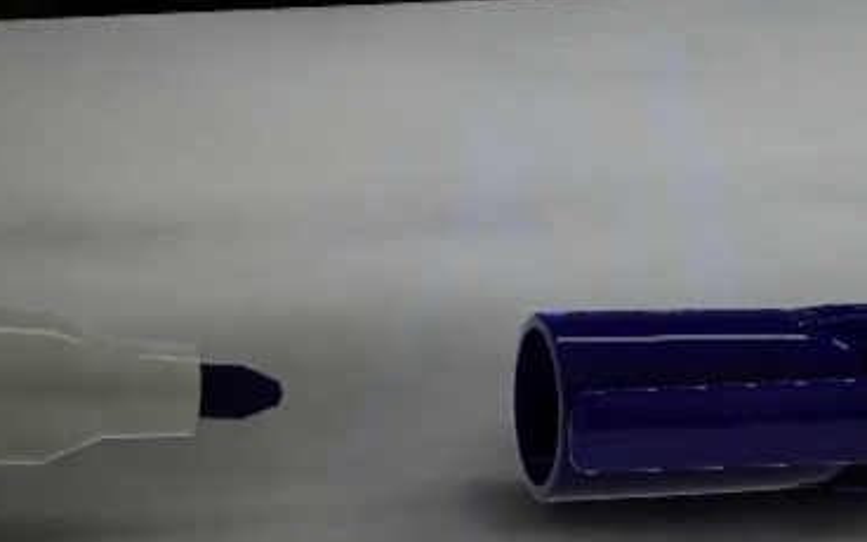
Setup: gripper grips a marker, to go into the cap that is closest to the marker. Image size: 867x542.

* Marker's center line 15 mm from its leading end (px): (98, 387)
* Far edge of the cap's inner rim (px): (514, 407)
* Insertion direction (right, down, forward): [0.94, -0.04, 0.35]
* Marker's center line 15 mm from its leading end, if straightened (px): (97, 399)
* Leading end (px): (283, 393)
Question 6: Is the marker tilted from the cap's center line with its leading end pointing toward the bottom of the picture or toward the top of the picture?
Down
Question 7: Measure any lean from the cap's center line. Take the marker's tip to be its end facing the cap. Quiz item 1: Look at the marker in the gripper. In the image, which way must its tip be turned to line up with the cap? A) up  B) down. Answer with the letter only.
A
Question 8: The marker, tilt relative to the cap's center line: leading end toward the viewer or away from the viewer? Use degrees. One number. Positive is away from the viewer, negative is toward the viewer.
0
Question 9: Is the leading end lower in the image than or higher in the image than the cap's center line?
Higher
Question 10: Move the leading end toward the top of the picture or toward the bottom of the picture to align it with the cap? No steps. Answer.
Down
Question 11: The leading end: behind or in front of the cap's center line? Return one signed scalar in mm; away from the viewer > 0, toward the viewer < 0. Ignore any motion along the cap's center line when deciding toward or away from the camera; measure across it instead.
-1
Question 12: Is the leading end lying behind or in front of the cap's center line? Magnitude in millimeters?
In front, 1 mm
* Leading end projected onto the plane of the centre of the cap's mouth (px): (539, 385)
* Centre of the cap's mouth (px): (536, 406)
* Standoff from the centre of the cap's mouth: 21 mm
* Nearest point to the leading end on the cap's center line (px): (281, 415)
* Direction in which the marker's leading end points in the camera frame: [0.93, 0.03, 0.35]
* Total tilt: 4°
